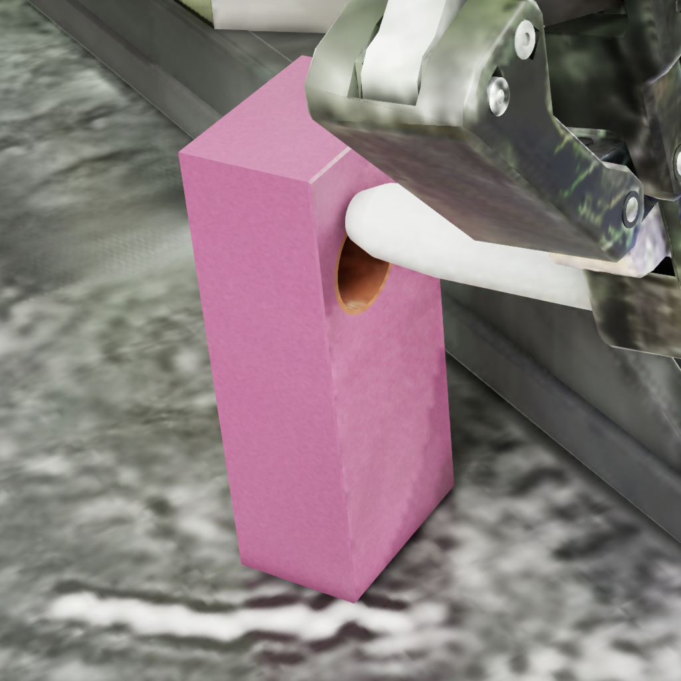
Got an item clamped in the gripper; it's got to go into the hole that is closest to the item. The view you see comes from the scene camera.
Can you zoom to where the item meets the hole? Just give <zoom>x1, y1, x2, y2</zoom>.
<zoom>190, 80, 500, 390</zoom>
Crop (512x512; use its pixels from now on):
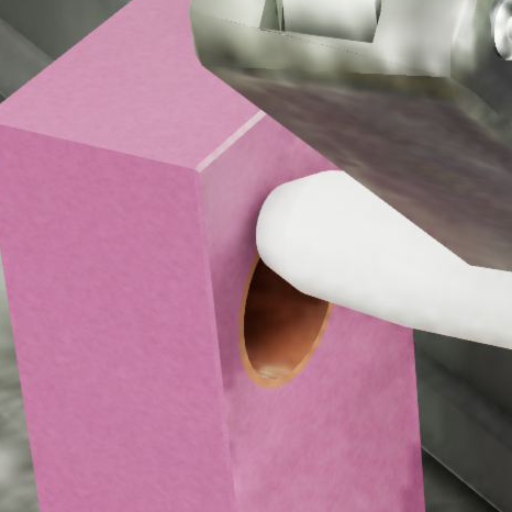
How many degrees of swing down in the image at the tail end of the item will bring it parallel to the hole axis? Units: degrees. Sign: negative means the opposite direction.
3
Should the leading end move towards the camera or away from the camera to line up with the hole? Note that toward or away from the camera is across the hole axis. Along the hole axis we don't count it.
away
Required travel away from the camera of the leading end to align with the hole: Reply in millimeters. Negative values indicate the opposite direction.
9.3
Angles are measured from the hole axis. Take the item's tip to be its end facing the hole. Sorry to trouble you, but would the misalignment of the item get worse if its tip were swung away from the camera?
Yes
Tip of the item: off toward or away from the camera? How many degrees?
Away, 4°
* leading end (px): (278,225)
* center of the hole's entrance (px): (289,296)
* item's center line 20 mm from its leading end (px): (419,249)
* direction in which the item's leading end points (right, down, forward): [-0.83, -0.18, 0.53]
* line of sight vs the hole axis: 62°
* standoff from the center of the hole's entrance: 1.0 mm
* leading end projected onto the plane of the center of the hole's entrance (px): (270,223)
